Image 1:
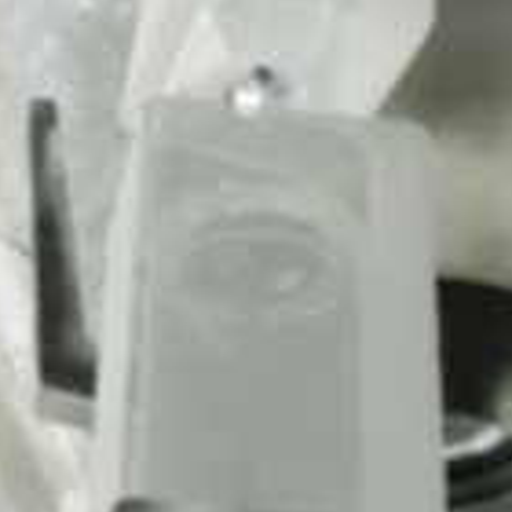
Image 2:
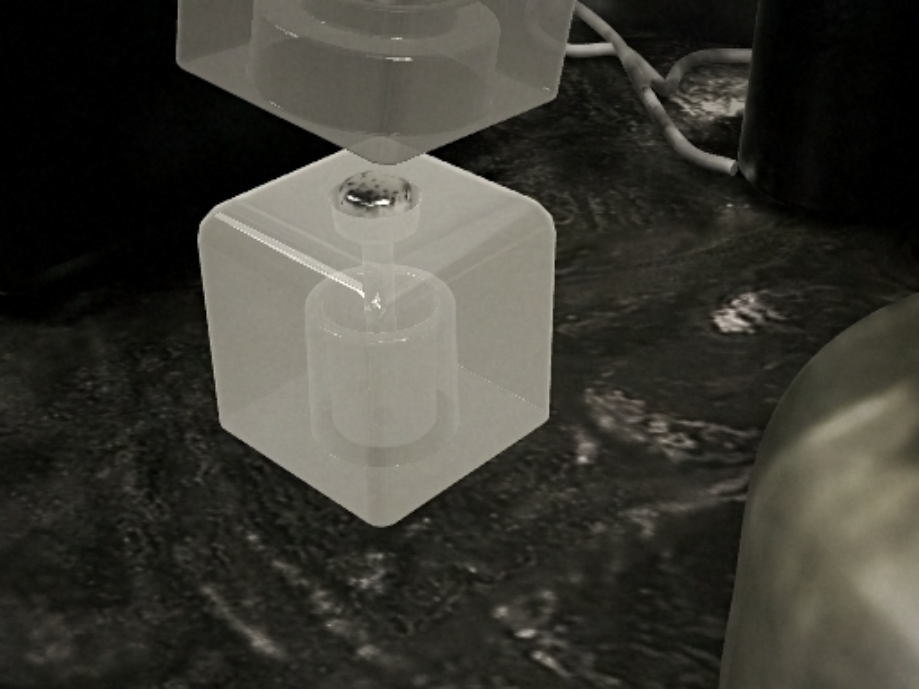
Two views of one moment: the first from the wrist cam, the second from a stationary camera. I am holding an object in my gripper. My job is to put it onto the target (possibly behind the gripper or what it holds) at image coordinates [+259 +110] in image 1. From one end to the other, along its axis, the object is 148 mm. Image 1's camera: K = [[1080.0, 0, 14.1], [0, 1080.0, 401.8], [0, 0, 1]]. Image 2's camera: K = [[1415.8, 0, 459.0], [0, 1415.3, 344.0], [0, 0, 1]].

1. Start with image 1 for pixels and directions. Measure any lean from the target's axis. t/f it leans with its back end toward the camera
false
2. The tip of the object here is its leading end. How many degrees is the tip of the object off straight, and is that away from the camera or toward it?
7°, toward the camera
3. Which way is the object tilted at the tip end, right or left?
Left
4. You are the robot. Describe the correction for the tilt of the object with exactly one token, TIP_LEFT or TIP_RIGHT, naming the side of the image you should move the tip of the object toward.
TIP_RIGHT
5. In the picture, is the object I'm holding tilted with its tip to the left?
Yes
